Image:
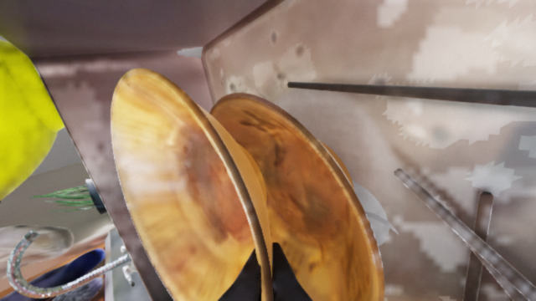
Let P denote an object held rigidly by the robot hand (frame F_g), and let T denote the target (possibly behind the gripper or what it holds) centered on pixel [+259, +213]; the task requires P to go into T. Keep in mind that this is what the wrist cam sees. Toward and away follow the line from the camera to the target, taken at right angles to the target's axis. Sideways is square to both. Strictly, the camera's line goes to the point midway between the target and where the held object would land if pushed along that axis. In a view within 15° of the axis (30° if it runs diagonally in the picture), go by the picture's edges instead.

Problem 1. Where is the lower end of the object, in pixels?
[232, 183]
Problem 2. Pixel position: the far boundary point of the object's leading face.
[213, 196]
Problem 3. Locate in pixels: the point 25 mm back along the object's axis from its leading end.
[207, 195]
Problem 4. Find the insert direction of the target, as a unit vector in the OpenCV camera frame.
[0.76, -0.33, 0.56]
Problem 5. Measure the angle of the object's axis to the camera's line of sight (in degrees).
55
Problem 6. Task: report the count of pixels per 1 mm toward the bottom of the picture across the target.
1.2
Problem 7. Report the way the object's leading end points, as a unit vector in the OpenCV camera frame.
[0.63, -0.24, 0.74]
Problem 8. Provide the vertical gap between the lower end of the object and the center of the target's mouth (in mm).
11.4
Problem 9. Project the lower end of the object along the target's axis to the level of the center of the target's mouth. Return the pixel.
[243, 177]
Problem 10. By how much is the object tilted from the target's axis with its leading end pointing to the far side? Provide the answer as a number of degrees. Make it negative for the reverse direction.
13
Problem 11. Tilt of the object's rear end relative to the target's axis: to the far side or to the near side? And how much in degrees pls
13° to the near side
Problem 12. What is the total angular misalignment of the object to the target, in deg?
13
